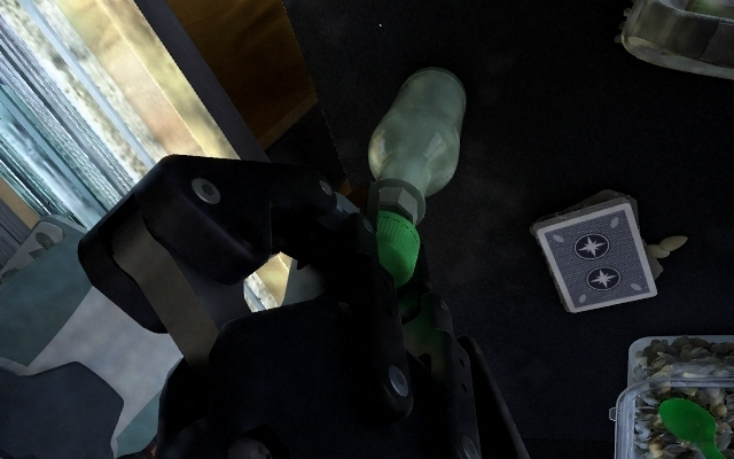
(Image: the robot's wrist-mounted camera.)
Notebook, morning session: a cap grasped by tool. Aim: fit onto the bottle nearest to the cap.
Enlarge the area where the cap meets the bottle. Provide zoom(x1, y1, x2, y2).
zoom(330, 170, 460, 300)
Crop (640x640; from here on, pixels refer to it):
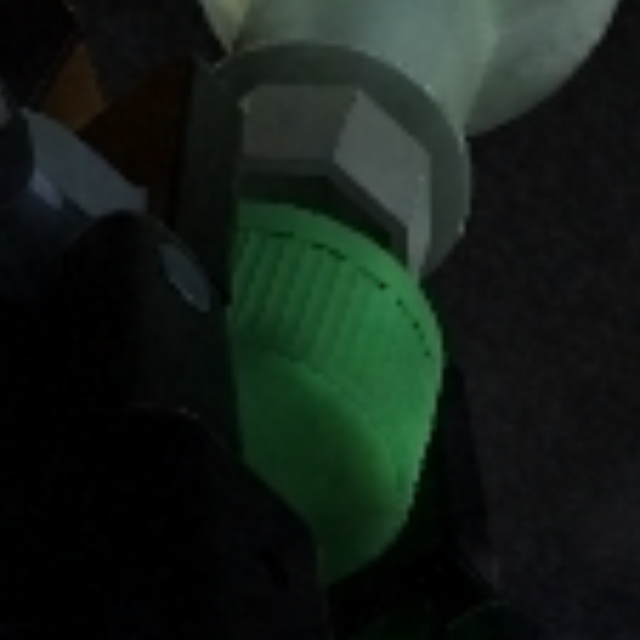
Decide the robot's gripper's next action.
Tilt the cap's tail end 4.9° toward the camera, pivoting on its leading end. Move the cap 1.0 mm left. Then push it straight on.
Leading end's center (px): [273, 340]
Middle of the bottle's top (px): [286, 265]
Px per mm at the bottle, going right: 12.5
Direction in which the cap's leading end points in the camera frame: [0.25, -0.60, 0.76]
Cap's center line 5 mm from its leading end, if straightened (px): [260, 377]
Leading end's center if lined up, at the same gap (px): [261, 333]
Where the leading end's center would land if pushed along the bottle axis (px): [297, 271]
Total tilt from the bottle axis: 4.9°
